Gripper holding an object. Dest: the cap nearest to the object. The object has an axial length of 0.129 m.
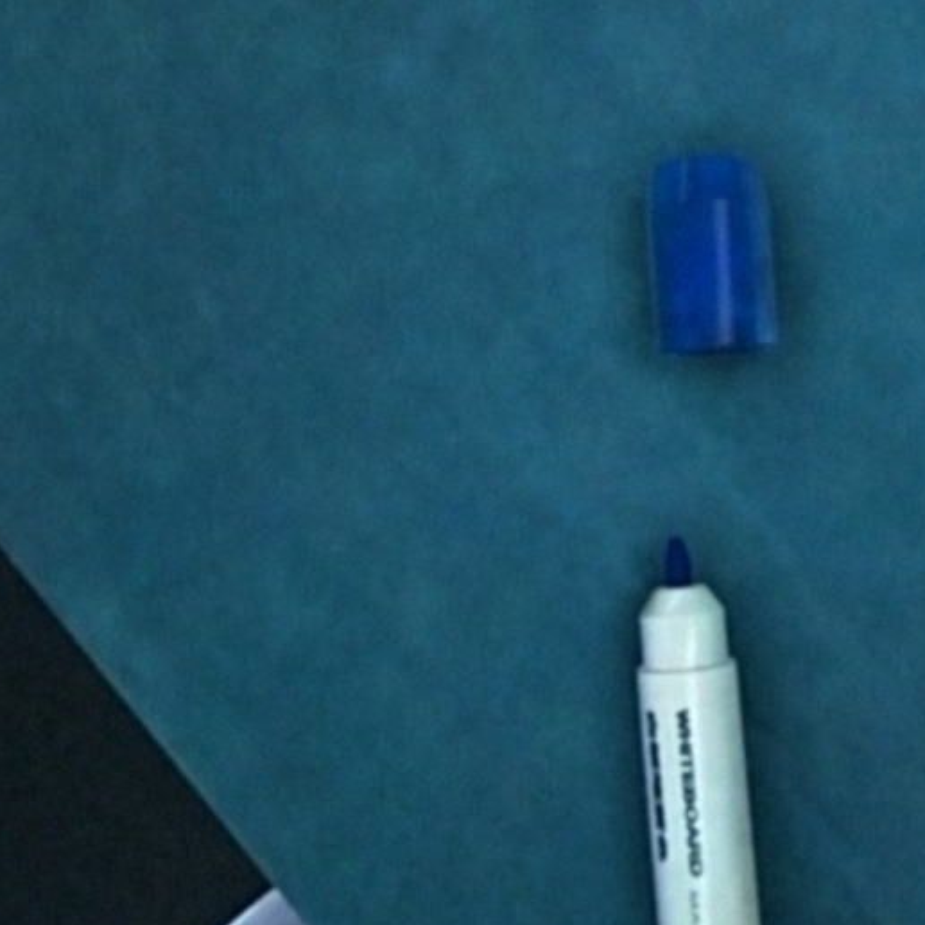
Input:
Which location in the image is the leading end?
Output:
(675, 536)
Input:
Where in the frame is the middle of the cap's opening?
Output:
(717, 351)
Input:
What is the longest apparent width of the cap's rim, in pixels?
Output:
87
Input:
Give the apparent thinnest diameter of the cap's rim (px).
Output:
5
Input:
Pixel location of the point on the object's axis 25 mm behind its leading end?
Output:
(689, 695)
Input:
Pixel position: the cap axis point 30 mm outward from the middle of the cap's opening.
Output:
(732, 539)
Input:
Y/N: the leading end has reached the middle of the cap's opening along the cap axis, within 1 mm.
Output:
No
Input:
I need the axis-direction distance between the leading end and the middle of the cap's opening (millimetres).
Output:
28.8
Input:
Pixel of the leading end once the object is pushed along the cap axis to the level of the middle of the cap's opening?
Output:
(660, 355)
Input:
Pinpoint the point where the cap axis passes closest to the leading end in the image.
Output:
(731, 532)
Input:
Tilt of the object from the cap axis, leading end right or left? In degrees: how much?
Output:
1° left
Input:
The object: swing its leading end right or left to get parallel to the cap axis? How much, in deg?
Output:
1° right
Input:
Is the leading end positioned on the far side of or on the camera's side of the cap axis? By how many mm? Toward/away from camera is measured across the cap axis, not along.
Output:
Can't tell exactly from this view: somewhere between 15.0 mm to the camera's side and 5.0 mm to the far side. I'd look again from closer, or from another side.
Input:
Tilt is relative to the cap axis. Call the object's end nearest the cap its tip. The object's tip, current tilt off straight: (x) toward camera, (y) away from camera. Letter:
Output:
y
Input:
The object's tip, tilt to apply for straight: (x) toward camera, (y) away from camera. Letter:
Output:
x
